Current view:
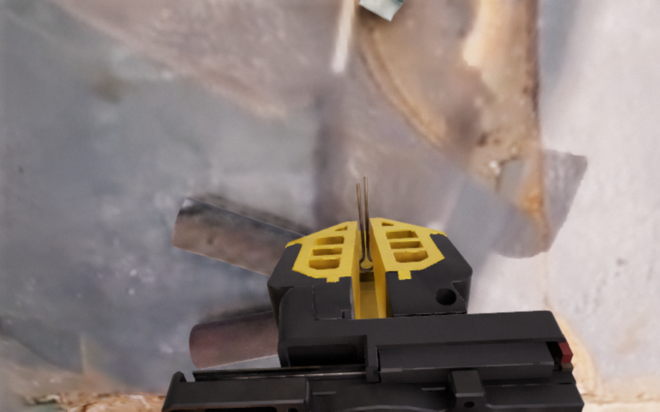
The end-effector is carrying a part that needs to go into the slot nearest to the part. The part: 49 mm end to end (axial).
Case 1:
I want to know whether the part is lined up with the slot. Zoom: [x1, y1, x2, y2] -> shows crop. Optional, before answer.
[310, 210, 410, 310]
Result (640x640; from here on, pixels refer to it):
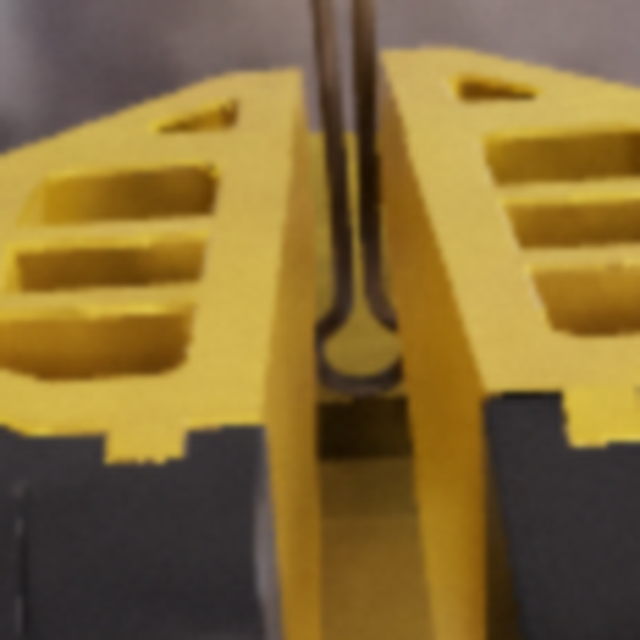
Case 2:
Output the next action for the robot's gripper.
Swing the part's back end 9° closer to the camera, pivoting on its leading end. Shift the part 1.7 mm right. Then guide it straight in.
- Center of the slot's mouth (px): [391, 425]
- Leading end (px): [365, 394]
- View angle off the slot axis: 40°
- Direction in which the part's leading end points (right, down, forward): [0.09, 0.84, 0.54]
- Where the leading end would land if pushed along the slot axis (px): [367, 422]
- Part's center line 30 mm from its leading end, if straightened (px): [348, 87]
